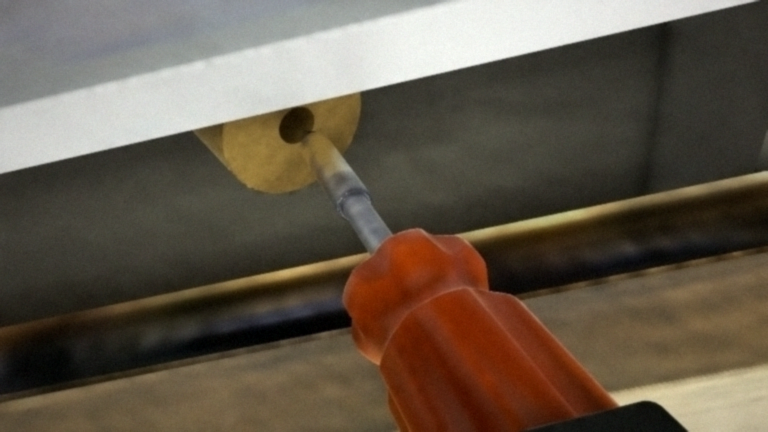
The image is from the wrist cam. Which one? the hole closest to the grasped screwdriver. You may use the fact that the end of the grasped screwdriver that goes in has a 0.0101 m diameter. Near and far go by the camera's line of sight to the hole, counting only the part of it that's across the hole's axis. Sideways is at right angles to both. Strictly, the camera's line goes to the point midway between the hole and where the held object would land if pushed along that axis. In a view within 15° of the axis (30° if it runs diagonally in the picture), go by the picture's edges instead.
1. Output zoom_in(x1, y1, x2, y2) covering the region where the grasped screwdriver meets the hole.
zoom_in(260, 80, 380, 200)
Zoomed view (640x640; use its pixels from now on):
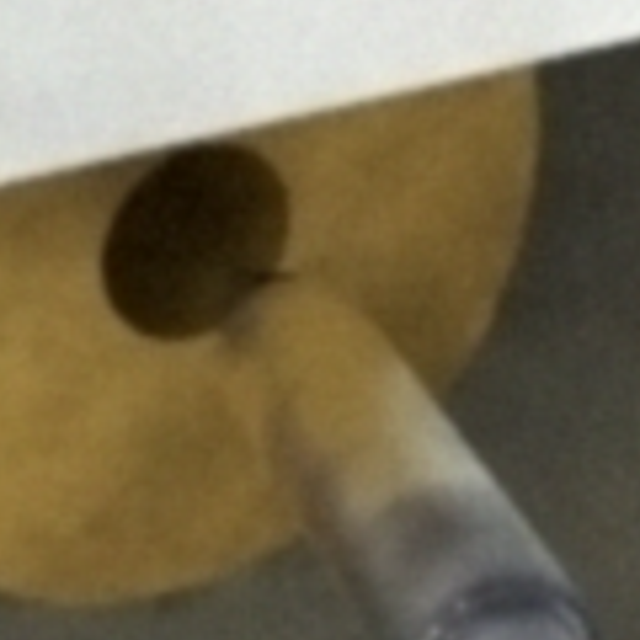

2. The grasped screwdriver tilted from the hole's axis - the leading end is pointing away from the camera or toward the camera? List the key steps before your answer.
If it were straight, the grasped screwdriver would be seen about 42° from end-on
It's seen about 21° from end-on
Its back end leans 42 - 21 = 21° toward the camera, so its leading end points away from the camera
So: Away
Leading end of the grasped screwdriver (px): x=250, y=288
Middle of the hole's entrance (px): x=197, y=243
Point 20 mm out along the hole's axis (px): x=363, y=383
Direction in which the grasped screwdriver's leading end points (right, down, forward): [-0.31, -0.41, 0.86]
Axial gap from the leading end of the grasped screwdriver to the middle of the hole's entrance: 6.1 mm
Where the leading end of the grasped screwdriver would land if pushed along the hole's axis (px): x=201, y=247
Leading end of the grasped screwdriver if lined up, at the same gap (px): x=246, y=284
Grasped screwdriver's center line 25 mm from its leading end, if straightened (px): x=468, y=473
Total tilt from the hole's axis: 23 degrees
